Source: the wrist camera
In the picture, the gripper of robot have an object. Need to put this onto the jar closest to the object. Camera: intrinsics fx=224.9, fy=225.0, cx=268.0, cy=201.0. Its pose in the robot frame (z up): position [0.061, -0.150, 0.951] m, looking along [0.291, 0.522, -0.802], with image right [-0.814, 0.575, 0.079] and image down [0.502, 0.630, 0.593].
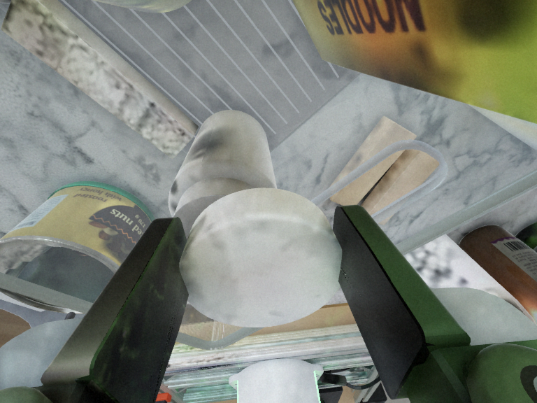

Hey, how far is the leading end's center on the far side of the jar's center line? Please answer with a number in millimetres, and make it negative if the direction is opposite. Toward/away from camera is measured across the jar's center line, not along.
-10.5

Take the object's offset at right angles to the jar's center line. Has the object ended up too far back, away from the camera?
No

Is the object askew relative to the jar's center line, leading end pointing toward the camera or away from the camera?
away

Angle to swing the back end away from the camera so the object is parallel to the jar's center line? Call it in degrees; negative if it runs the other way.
4.4

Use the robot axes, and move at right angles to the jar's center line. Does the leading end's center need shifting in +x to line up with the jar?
yes

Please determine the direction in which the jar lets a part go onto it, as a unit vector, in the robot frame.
[0.00, 0.00, -1.00]

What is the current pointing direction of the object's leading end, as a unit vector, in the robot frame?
[0.04, 0.07, -1.00]
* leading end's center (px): (261, 248)
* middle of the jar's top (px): (222, 235)
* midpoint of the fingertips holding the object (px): (261, 234)
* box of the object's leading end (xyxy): [188, 187, 331, 293]
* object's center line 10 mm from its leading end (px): (263, 272)
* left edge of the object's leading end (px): (188, 247)
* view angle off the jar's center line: 45.2 deg
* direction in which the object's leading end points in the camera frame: [-0.07, -0.53, 0.85]
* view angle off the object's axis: 43.9 deg

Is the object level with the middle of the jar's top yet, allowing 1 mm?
no
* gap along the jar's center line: 16.4 mm
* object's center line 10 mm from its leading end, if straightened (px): (263, 274)
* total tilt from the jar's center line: 4.5 deg
